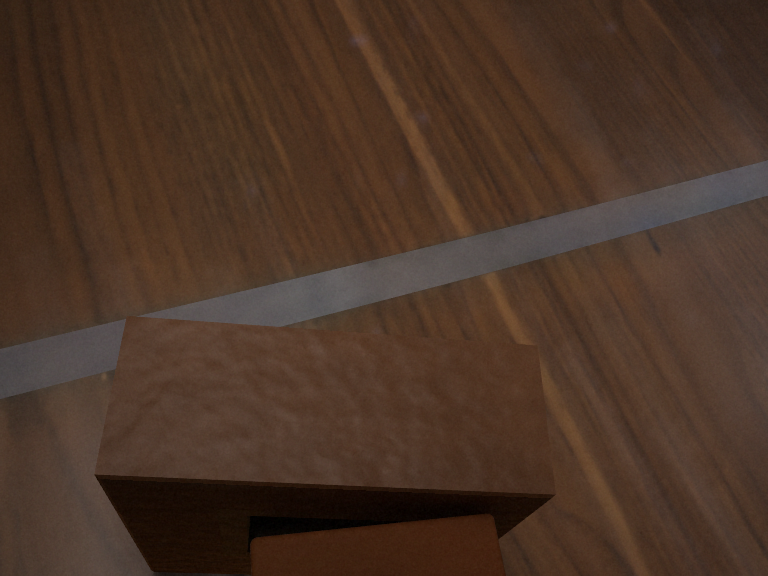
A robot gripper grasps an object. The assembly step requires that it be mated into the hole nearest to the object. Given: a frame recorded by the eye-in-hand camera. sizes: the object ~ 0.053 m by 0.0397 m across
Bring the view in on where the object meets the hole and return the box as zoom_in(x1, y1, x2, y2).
zoom_in(180, 106, 650, 576)
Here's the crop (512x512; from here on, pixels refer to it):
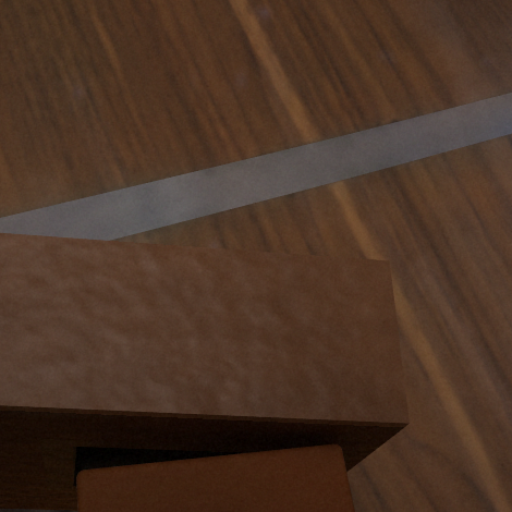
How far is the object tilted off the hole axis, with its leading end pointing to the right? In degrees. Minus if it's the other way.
-8
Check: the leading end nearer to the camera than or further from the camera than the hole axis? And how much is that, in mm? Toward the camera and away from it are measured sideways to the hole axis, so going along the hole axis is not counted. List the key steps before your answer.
Leading end at (201, 479), hole at (188, 472)
Gap along the axis ≈ 5.3 mm
Pushed straight in, it lands at (201, 454)
Its miss has a component of 17.9 px nearer to the camera
Scale that way ≈ 1.02 px/mm
Offset = 17.9 / 1.02 = 17.5 mm
So: Nearer, 17.5 mm
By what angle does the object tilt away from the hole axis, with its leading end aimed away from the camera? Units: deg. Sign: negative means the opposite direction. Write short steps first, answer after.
If it were straight, the object would be seen about 78° from end-on
It's seen about 78° from end-on
Its tail end leans 78 - 78 = 0°
So: 0
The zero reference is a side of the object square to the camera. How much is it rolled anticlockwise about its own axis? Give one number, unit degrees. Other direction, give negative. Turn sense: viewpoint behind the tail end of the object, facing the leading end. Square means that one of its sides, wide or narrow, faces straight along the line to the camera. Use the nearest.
-9
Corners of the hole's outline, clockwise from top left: (72, 446), (322, 455), (281, 492), (73, 486)
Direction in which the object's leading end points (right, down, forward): [-0.14, -0.85, 0.52]
